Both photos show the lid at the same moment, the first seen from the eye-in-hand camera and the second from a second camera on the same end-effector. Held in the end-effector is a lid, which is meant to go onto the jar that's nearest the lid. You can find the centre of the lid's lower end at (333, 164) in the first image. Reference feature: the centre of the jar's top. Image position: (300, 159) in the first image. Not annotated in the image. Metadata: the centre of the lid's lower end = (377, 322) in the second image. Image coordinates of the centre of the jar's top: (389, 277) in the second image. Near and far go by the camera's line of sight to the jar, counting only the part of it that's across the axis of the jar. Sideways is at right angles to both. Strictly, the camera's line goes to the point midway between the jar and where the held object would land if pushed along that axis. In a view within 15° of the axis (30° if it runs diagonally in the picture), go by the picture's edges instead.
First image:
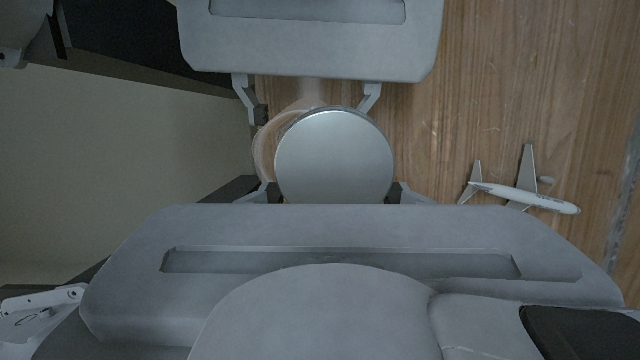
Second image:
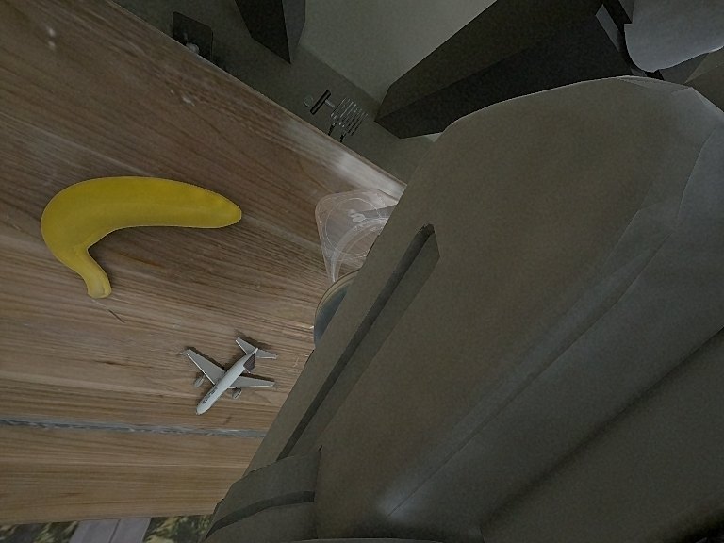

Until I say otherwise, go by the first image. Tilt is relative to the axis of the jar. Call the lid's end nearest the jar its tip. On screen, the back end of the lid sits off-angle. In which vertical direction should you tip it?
Up
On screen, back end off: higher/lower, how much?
Lower, 9°
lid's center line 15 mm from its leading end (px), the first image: (333, 172)
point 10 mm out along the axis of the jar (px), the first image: (298, 162)
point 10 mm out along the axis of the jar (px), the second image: (393, 284)
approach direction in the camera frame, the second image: [-0.22, -0.44, 0.87]
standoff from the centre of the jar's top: 18 mm
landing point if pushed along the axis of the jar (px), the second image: (370, 307)
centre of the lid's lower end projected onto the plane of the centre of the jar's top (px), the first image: (333, 160)
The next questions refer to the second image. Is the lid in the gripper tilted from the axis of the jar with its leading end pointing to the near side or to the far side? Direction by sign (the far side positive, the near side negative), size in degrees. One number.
8
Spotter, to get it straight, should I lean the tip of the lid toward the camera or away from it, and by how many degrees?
Toward the camera, 8°
